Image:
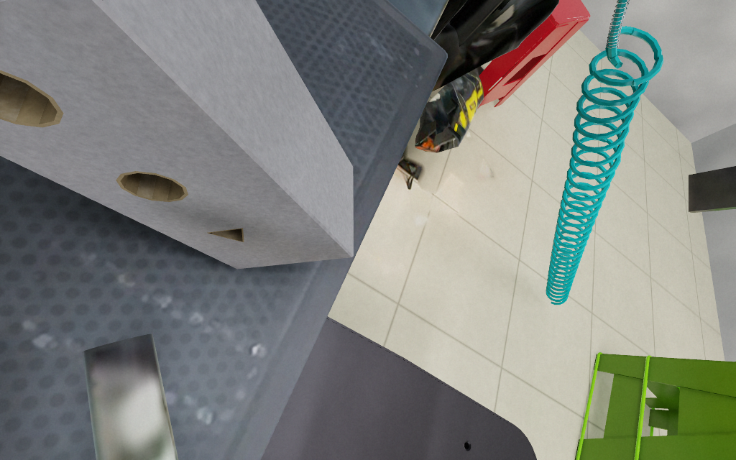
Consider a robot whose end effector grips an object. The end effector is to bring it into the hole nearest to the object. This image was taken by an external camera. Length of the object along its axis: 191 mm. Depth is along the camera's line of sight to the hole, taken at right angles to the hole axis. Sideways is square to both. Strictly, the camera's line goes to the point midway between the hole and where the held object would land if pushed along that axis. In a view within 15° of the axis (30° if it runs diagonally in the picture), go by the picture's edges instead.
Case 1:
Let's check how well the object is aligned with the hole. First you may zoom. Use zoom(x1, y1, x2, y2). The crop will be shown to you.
zoom(0, 50, 410, 460)
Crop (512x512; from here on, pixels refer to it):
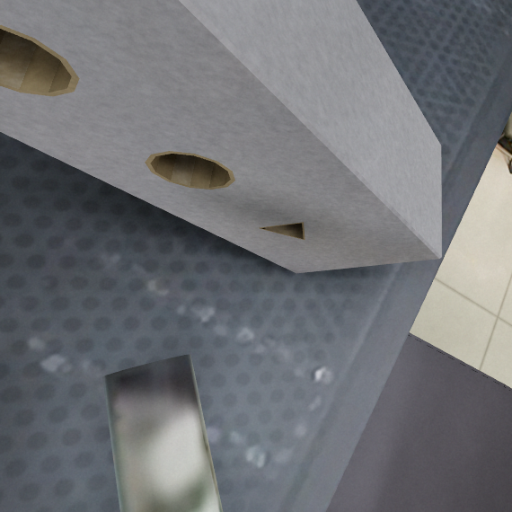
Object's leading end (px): (148, 364)
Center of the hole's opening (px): (191, 171)
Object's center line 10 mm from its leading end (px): (159, 434)
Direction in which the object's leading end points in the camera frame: [-0.26, -0.95, 0.17]
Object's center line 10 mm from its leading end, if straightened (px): (132, 439)

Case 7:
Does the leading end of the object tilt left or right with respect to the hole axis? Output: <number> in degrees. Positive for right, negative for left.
-18

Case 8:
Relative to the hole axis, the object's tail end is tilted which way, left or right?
Right

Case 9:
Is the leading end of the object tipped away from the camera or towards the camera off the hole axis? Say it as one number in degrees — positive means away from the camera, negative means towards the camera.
-3
